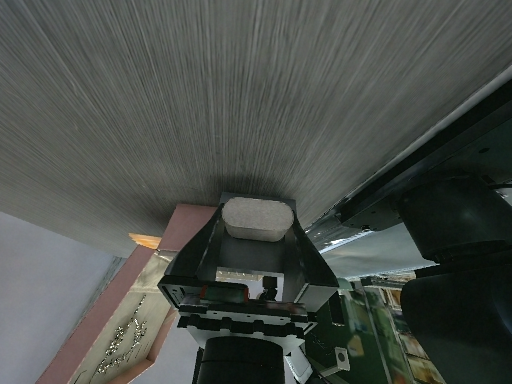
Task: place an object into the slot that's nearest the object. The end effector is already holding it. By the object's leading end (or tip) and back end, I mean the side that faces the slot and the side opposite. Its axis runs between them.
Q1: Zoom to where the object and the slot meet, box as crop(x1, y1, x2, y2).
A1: crop(180, 160, 310, 290)
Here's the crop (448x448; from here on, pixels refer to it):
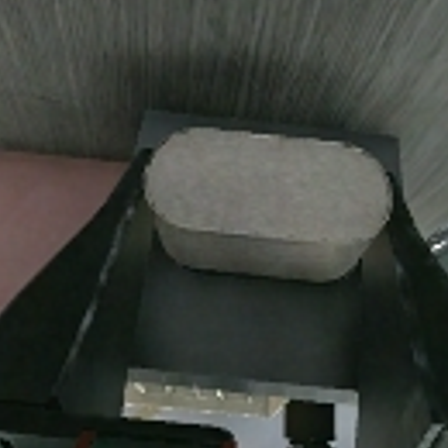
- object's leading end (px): (260, 230)
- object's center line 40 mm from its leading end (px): (267, 186)
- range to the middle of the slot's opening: 19.6 cm
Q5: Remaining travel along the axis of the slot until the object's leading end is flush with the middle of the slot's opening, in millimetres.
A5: Hard to tell at this size: probably 0 to 19 mm. A closer look would help.
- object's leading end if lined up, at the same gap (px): (263, 225)
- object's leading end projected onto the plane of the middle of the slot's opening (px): (259, 238)
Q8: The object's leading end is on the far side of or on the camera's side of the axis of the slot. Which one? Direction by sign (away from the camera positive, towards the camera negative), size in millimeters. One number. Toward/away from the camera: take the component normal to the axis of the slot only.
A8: -2.0
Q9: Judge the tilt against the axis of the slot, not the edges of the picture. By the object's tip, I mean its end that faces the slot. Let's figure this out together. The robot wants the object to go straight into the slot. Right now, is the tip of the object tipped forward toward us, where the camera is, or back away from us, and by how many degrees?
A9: Back away from us, 4 degrees.
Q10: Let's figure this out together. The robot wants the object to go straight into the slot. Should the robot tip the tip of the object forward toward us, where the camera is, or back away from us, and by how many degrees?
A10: Forward toward us, 4 degrees.
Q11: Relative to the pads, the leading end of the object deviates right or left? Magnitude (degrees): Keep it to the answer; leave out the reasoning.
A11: 0°
